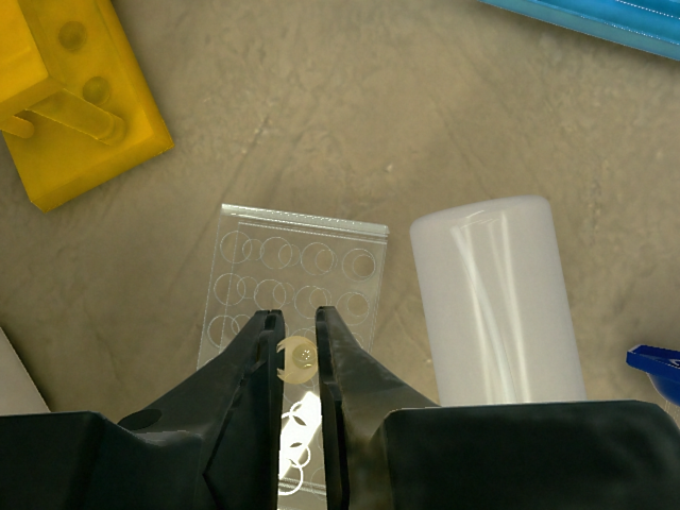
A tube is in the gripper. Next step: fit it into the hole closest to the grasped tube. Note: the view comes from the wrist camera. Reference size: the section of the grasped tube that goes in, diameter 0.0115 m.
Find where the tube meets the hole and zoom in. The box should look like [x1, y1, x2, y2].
[240, 300, 350, 410]
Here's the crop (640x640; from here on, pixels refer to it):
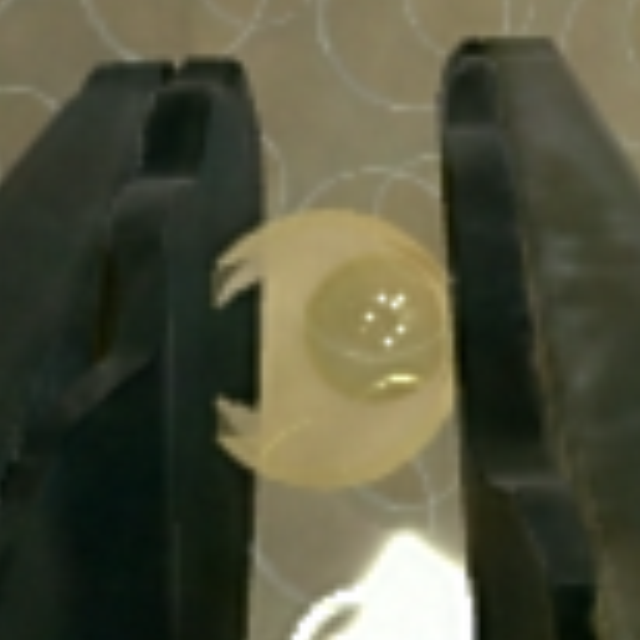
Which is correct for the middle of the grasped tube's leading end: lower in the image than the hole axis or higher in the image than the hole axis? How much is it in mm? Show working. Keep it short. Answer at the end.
Leading end at (379, 326), hole at (375, 264)
Gap along the axis ≈ 17.2 mm
Pushed straight in, it lands at (424, 290)
Its miss has a component of 24.6 px toward the bottom of the picture
Scale that way ≈ 13.66 px/mm
Offset = 24.6 / 13.66 = 1.8 mm
Final answer: 1.8 mm lower
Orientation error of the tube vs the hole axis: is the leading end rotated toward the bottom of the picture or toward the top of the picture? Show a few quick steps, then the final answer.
Leading end at (379, 326)
50 mm back along its center line: (350, 338)
If it were straight, that would be at (193, 478)
The difference has a component of 139.0 px toward the top of the picture
At about 19.47 px/mm, that's 139.0 / 19.47 = 7.1 mm
Its rear end leans asin(7.1 / 50) = 8° that way, so its leading end points toward the bottom of the picture
Final answer: Down
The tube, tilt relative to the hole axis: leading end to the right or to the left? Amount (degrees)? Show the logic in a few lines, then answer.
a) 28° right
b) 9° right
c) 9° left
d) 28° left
Leading end at (379, 326)
50 mm back along its center line: (350, 338)
If it were straight, that would be at (193, 478)
The difference has a component of 151.0 px to the right
At about 19.13 px/mm, that's 151.0 / 19.13 = 7.9 mm
Its rear end leans asin(7.9 / 50) = 9° that way, so its leading end points to the left
Final answer: c
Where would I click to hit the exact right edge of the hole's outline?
(467, 266)
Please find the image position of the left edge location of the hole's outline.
(283, 262)
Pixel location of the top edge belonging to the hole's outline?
(375, 171)
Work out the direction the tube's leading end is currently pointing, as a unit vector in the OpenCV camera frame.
[-0.03, 0.18, 0.98]
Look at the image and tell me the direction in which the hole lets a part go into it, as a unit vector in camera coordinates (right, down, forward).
[0.12, 0.03, 0.99]
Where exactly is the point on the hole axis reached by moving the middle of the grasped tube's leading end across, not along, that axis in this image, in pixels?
(326, 298)
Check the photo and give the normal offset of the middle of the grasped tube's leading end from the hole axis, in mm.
4.1
